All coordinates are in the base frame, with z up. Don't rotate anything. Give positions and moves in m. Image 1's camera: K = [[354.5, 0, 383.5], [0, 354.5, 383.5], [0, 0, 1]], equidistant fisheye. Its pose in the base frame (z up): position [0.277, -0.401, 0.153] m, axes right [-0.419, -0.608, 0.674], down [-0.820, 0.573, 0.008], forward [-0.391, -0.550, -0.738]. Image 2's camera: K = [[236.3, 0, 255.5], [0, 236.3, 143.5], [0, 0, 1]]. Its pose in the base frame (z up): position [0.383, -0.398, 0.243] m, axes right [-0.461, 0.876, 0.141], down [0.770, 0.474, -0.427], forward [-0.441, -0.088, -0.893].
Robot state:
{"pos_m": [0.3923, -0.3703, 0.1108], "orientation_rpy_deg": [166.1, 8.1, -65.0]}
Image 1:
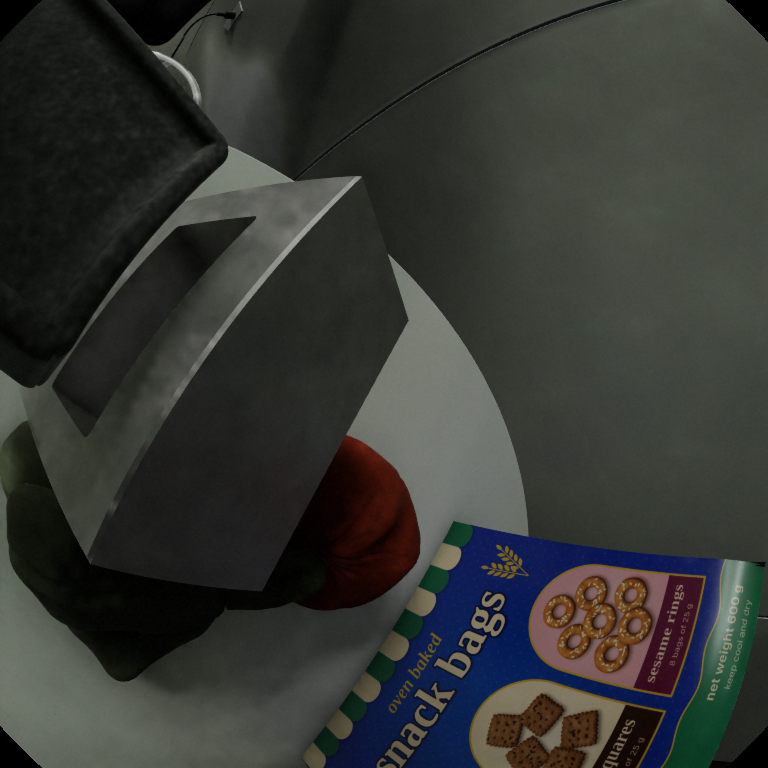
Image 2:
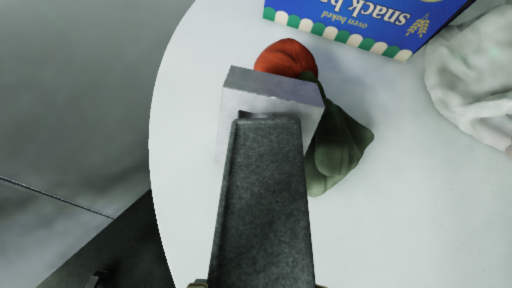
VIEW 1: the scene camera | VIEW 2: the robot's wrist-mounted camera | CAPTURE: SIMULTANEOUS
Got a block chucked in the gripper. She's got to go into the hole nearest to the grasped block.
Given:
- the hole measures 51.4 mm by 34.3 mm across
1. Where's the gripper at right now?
[0.3923, -0.3703, 0.1108]
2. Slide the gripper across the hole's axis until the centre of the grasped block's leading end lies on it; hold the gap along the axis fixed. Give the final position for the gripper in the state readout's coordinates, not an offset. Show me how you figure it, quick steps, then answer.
Now at [0.3923, -0.3703, 0.1108]
Move by [0.0036, 0.0023, -0.0087]
x: 0.3923 + 0.0036 = 0.3959
y: -0.3703 + 0.0023 = -0.3680
z: 0.1108 - 0.0087 = 0.1021
So: [0.3959, -0.3680, 0.1021]
